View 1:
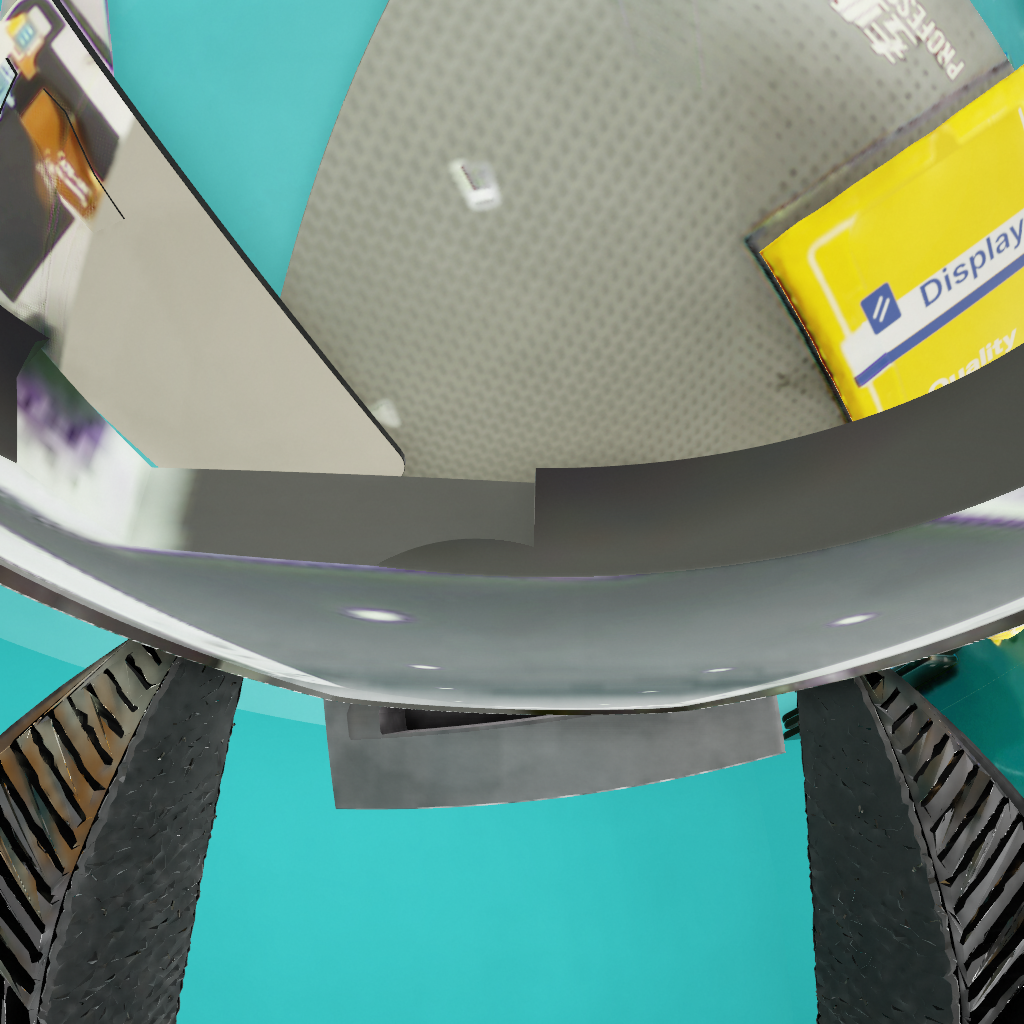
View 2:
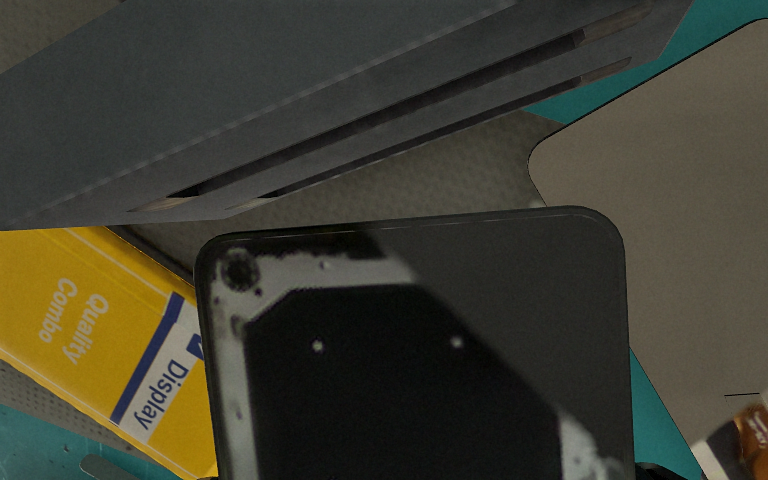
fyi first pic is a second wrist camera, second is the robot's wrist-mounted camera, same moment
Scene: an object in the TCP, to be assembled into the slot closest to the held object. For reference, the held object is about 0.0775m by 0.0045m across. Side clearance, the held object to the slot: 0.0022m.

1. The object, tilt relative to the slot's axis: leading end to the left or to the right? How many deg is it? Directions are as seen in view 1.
left, 13°

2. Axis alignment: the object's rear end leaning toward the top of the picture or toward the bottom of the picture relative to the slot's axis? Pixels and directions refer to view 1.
up

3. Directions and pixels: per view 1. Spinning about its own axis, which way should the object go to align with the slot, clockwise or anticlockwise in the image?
It should go anticlockwise.

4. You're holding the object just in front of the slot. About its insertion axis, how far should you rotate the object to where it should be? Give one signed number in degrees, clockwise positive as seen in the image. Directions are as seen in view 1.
-9°

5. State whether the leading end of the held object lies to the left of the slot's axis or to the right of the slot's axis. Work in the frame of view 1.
left

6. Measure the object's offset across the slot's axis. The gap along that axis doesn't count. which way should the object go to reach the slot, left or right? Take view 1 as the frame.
right
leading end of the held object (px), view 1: (510, 704)
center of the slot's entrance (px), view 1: (530, 702)
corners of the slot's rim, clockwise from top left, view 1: (377, 702), (689, 657), (695, 691), (380, 734)
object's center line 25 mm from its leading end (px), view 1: (517, 696)
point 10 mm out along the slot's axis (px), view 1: (523, 704)
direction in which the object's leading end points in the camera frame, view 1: [-0.05, 0.40, 0.91]
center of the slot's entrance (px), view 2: (353, 128)
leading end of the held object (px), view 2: (391, 219)
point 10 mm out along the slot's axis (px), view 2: (369, 180)
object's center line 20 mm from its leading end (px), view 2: (400, 327)
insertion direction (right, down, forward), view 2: [-0.29, -0.96, 0.03]
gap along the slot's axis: 17.8 mm
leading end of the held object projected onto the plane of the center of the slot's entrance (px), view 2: (362, 125)
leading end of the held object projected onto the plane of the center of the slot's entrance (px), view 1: (523, 702)
